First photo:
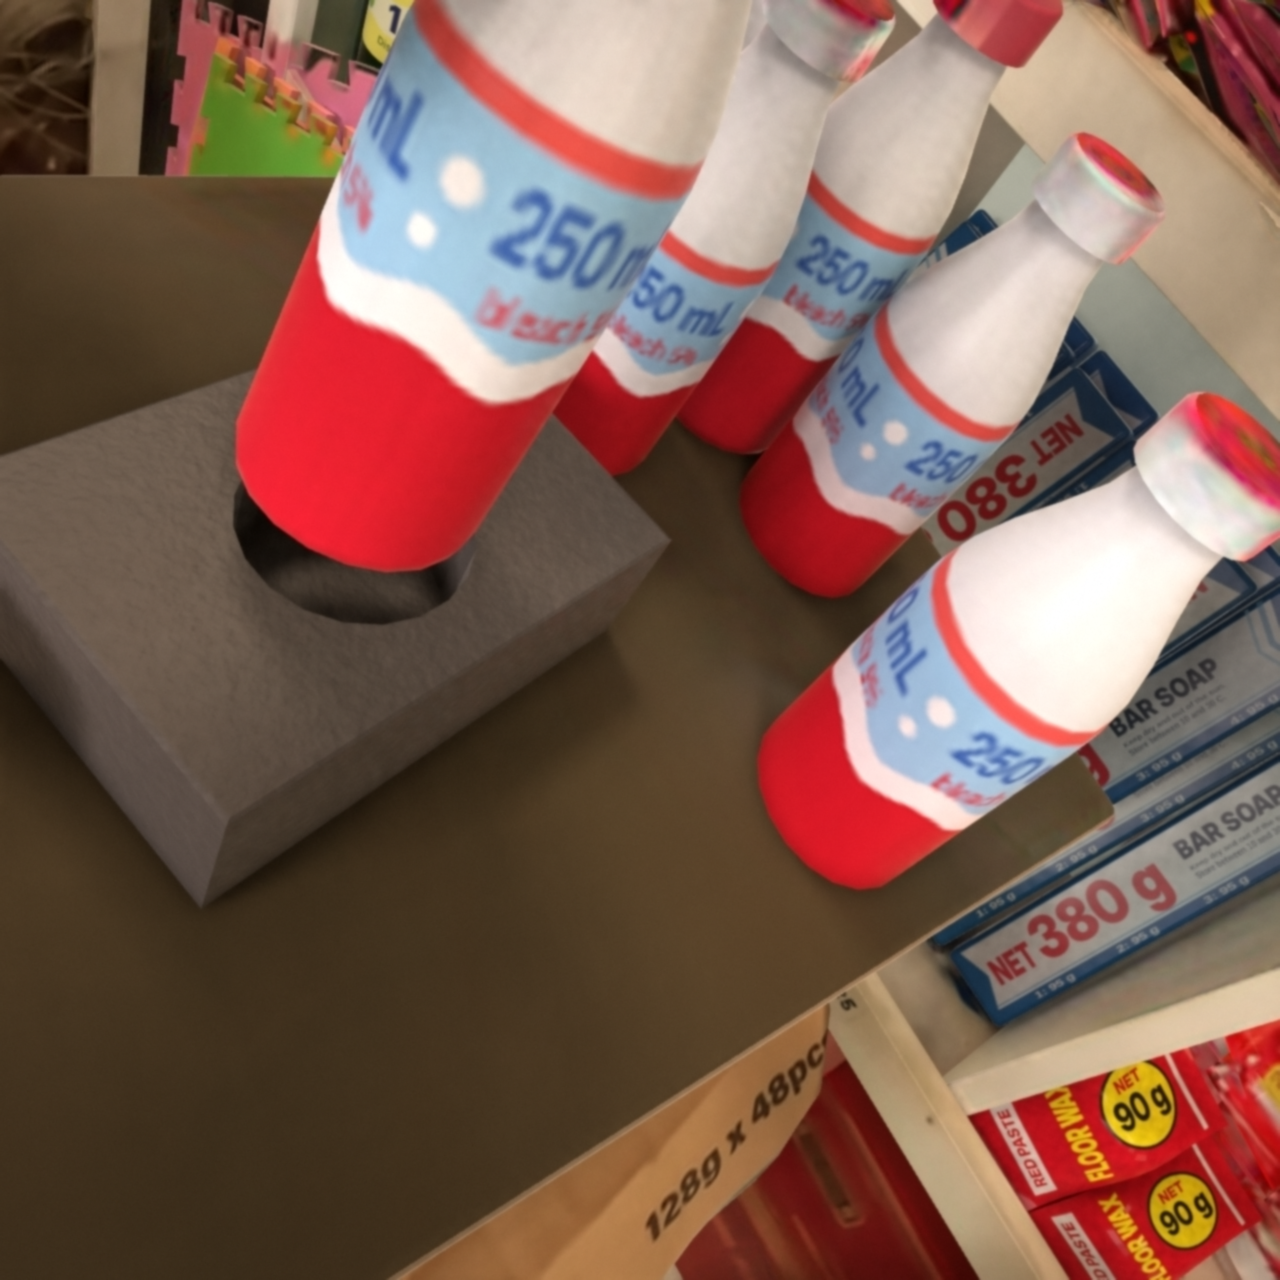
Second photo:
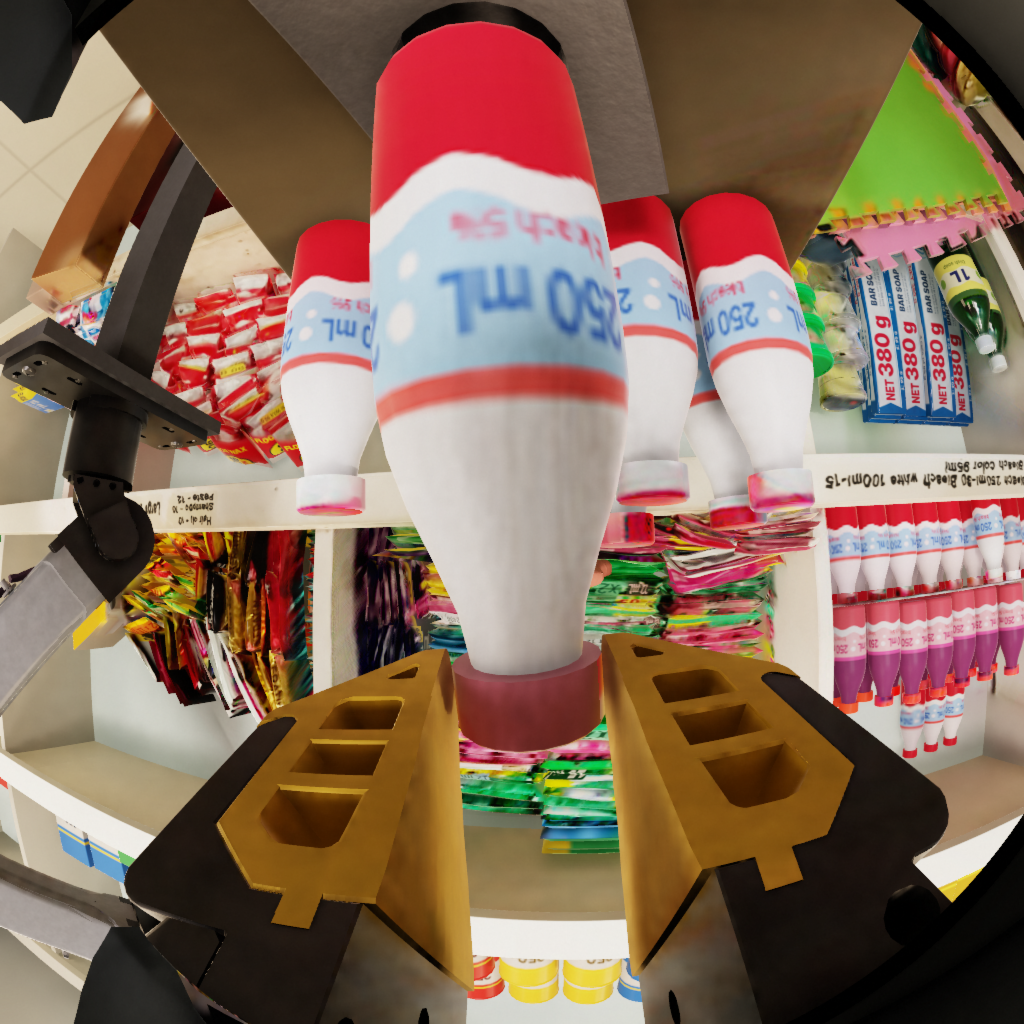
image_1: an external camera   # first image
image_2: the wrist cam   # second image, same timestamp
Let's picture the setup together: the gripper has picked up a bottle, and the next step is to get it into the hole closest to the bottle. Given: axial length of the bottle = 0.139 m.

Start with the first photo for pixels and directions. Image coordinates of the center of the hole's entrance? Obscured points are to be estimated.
[360, 523]
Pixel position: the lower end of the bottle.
[355, 486]
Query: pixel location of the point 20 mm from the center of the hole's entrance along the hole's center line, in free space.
[383, 456]
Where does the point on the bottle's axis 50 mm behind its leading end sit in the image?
[470, 265]
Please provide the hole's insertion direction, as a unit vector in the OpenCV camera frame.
[-0.40, 0.52, 0.75]
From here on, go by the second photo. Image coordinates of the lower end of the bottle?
[474, 88]
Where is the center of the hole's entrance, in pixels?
[478, 78]
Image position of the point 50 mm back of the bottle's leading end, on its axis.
[489, 254]
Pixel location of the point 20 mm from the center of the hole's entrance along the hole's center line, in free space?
[476, 115]
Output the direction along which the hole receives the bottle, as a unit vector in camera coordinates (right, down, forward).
[-0.01, -0.98, 0.20]
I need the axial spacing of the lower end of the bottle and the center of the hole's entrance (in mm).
12.7 mm
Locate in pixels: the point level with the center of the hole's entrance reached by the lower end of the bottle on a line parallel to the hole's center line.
[476, 66]
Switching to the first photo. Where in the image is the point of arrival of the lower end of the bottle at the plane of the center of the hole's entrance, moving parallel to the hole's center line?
[341, 527]
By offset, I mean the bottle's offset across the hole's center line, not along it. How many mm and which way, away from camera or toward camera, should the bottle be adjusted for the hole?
2.5 mm away from the camera.
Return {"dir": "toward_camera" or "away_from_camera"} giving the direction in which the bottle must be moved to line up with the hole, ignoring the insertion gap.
{"dir": "away_from_camera"}
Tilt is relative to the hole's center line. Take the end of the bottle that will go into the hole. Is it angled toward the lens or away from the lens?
Toward the lens
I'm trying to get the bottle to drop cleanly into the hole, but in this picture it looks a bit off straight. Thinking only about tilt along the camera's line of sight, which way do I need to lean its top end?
Toward the camera
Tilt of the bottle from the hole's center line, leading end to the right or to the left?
left
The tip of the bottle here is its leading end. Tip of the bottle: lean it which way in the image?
Right
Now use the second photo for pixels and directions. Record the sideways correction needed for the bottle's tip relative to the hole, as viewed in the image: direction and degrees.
Right, 5.8°
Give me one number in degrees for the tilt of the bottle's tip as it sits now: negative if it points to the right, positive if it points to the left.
+5.8°
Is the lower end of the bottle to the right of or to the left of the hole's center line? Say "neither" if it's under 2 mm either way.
neither
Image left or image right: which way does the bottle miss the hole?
Image left
